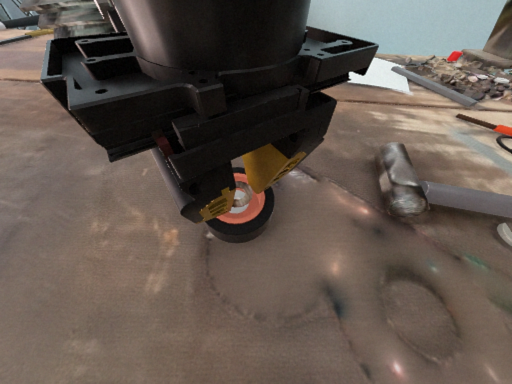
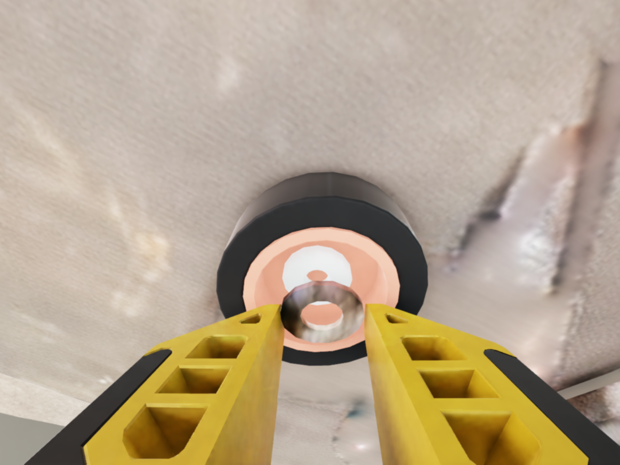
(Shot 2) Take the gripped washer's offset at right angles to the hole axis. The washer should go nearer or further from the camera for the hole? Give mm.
Nearer, 1.8 mm.
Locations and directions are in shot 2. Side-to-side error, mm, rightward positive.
0.6 mm
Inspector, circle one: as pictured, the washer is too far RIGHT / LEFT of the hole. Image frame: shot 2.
Right
